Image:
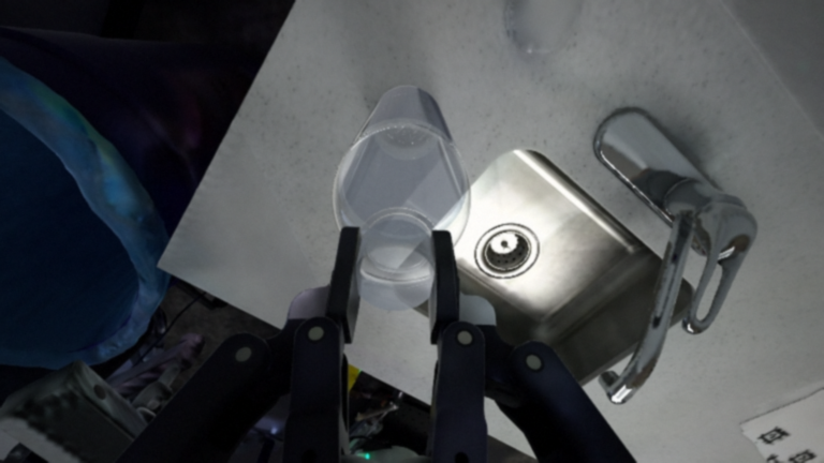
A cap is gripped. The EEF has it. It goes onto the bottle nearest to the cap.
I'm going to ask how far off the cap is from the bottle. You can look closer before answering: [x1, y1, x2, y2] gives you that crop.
[310, 200, 480, 370]
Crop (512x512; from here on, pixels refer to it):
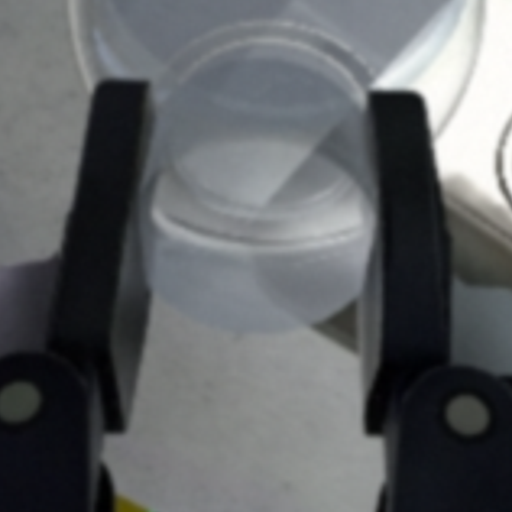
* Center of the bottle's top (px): [267, 143]
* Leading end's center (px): [260, 158]
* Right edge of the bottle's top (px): [394, 152]
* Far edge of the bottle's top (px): [260, 247]
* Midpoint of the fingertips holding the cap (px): [261, 133]
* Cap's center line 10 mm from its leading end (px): [258, 203]
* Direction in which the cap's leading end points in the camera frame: [-0.01, -0.50, 0.87]
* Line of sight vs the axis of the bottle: 31 degrees
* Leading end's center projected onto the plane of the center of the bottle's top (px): [261, 154]
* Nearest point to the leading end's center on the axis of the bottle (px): [267, 147]

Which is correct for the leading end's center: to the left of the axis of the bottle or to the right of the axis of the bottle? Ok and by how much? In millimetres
0.7 mm left

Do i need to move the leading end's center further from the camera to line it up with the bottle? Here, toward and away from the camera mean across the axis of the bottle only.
No

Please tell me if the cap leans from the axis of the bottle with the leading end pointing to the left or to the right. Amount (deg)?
1 degree left
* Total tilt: 2 degrees
